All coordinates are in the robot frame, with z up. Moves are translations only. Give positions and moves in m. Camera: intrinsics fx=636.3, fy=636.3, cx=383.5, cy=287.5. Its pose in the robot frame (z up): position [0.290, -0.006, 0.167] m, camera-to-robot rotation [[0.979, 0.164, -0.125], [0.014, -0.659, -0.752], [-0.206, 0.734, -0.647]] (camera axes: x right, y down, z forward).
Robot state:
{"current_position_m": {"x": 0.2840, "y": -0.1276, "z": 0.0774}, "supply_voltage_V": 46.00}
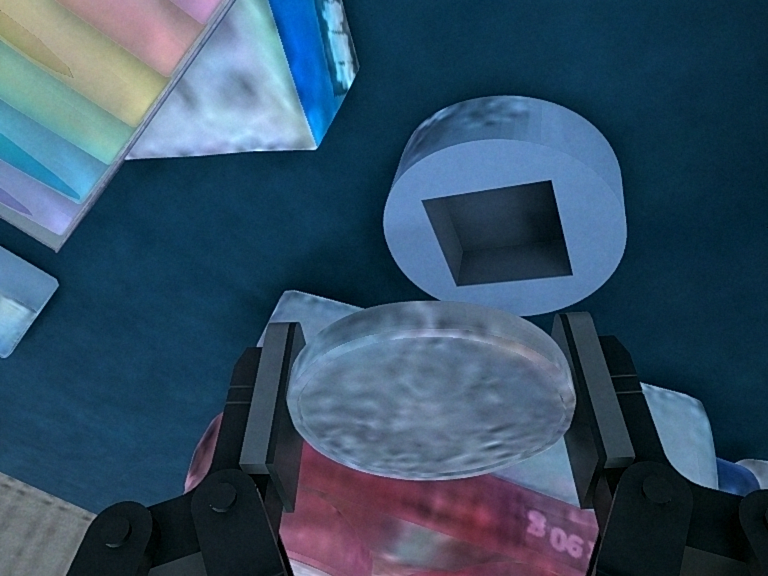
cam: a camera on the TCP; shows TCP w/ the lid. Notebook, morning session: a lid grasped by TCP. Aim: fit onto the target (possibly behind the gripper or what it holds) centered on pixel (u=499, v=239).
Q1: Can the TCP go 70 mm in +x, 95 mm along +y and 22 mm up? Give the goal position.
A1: {"x": 0.3540, "y": -0.0326, "z": 0.0994}

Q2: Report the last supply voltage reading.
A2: 46.00 V
